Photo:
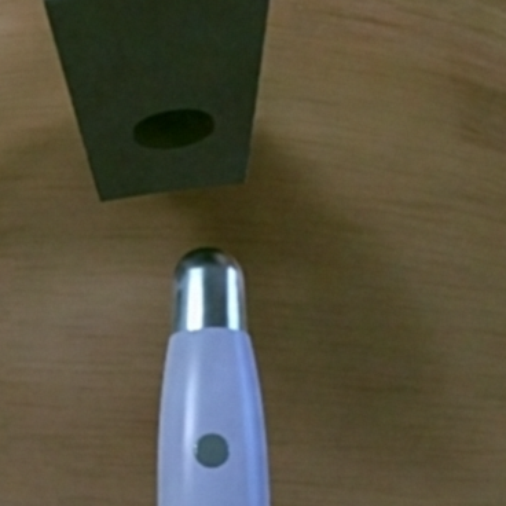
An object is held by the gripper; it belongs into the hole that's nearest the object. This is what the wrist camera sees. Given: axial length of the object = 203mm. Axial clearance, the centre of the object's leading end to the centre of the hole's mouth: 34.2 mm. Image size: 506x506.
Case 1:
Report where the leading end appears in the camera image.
[206, 250]
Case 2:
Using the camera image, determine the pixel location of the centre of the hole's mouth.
[173, 130]
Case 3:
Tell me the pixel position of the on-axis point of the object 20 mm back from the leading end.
[209, 351]
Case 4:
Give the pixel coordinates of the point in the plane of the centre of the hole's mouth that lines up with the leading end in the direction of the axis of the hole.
[180, 120]
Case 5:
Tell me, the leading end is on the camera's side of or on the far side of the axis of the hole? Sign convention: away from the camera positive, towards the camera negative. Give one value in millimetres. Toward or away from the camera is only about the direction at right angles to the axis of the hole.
-2.7
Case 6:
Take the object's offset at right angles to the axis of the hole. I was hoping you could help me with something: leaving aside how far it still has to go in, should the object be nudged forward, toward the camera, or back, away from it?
back
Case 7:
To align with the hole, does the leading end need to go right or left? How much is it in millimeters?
1.8 mm left
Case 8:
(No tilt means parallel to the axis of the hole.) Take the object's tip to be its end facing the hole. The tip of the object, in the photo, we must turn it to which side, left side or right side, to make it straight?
left
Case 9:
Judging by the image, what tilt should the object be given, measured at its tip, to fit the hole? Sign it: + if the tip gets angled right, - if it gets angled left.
-7°
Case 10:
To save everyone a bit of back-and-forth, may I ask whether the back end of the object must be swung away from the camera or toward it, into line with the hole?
Away
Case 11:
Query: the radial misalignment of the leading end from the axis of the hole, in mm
3.3
